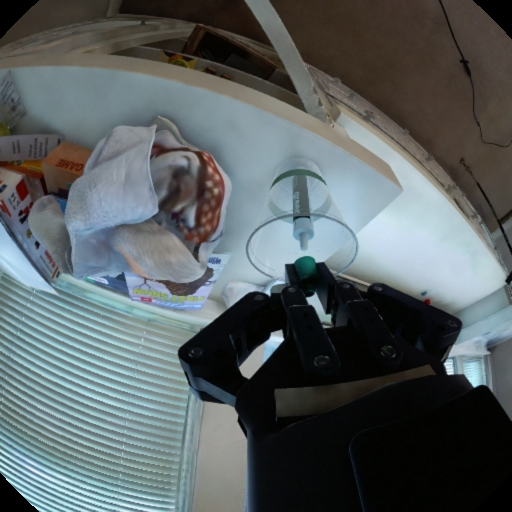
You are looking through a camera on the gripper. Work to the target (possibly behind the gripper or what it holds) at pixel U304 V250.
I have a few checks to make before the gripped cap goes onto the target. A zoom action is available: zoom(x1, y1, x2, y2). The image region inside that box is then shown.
zoom(260, 210, 360, 310)
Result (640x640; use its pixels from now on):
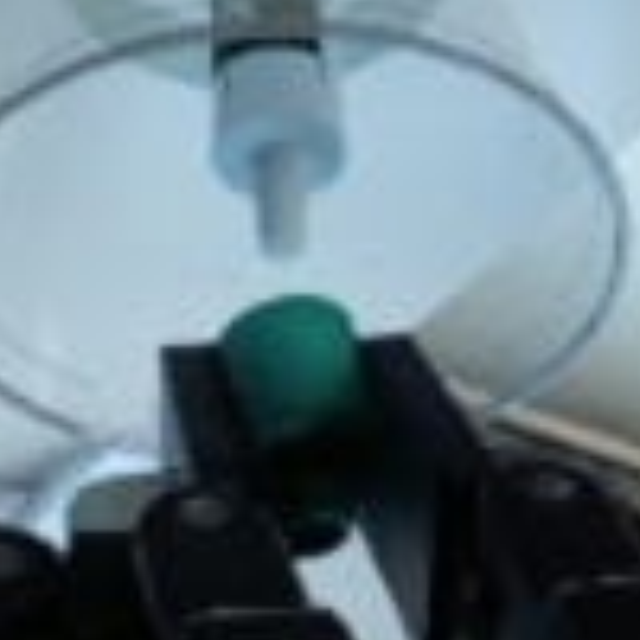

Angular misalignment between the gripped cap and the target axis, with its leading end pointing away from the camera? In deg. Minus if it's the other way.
6

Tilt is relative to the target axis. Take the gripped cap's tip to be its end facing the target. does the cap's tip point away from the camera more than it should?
yes

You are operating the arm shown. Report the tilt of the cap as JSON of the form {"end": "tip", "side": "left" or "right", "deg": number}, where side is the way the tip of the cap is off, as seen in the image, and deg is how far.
{"end": "tip", "side": "left", "deg": 5}

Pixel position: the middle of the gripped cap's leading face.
[283, 340]

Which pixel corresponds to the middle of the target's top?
[283, 256]

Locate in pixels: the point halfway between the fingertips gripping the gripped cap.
[283, 416]

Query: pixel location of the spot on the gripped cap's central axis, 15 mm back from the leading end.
[297, 443]

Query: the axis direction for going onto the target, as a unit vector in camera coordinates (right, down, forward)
[0.09, -0.81, 0.58]

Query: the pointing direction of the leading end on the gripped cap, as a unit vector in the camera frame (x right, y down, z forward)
[0.03, -0.74, 0.67]

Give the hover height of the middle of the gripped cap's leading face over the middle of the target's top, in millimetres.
13.0

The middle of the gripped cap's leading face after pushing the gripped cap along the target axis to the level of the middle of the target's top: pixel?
[279, 253]
